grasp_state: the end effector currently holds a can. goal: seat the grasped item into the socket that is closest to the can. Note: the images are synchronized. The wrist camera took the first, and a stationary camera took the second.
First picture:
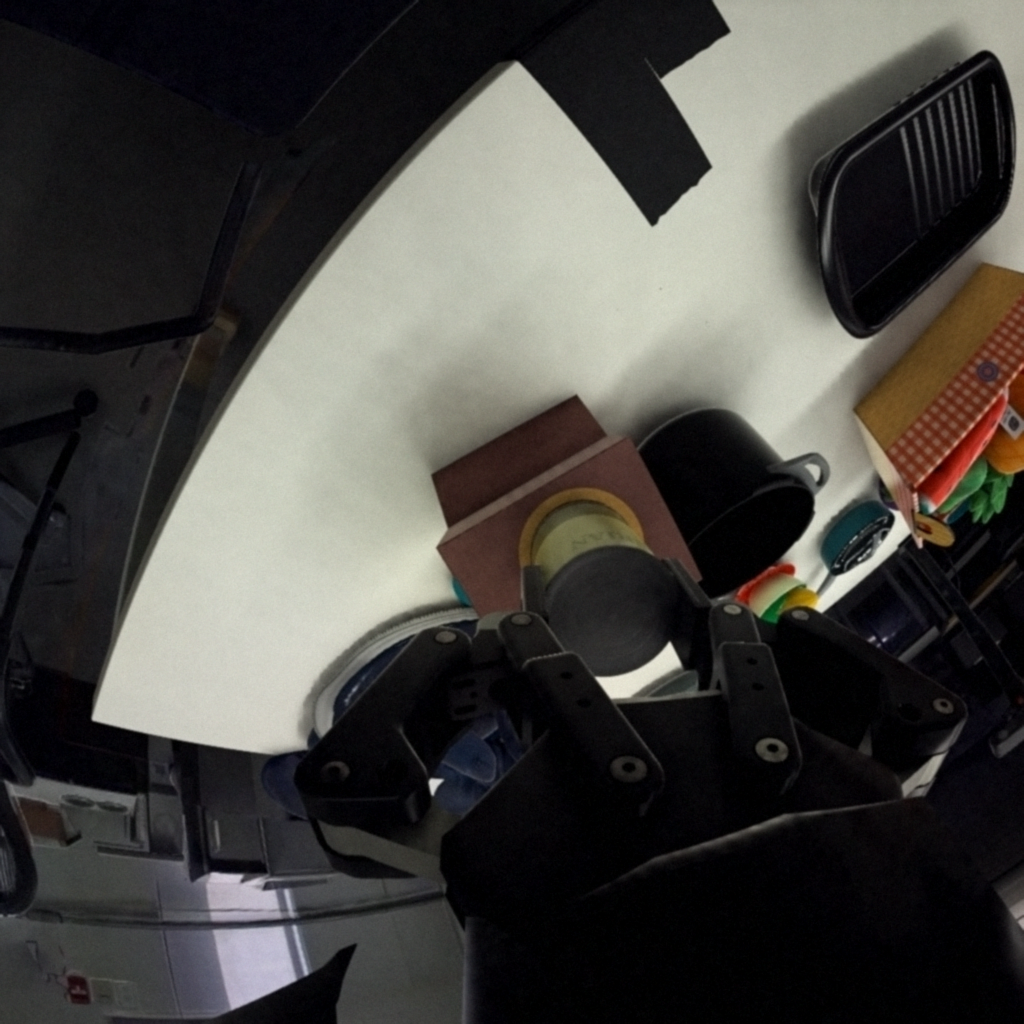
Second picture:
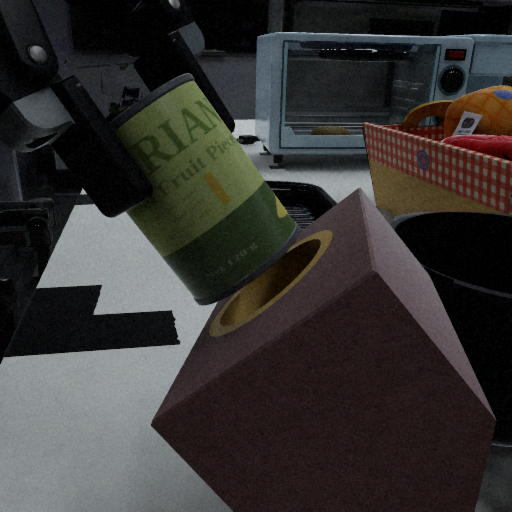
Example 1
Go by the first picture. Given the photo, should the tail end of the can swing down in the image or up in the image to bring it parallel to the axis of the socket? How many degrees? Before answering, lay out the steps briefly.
Leading end at [583, 553]
50 mm back along its center line: [605, 601]
If it were straight, that would be at [606, 587]
The difference has a component of 13.9 px down in the image
At about 2.99 px/mm, that's 13.9 / 2.99 = 4.6 mm
Its tail end leans asin(4.6 / 50) = 5° that way, so its leading end points up in the image
Answer: Up, 5 deg

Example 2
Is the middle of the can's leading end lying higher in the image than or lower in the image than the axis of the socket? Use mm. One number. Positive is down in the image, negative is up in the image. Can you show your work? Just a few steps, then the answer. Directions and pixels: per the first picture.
Leading end at [583, 553], socket at [582, 551]
Gap along the axis ≈ 9.3 mm
Pushed straight in, it lands at [580, 548]
Its miss has a component of 3.2 px up in the image
Scale that way ≈ 2.28 px/mm
Offset = 3.2 / 2.28 = 1.4 mm
Answer: -1.4
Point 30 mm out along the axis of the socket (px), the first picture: [594, 569]
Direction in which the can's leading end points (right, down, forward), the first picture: [-0.01, -0.23, 0.97]
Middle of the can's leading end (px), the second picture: [248, 264]
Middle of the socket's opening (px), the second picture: [269, 281]
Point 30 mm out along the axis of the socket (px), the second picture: [212, 215]
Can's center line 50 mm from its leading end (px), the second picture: [157, 144]
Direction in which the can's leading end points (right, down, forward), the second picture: [0.58, 0.78, 0.22]
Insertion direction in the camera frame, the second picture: [0.64, 0.75, 0.16]
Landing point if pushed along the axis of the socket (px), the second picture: [265, 284]
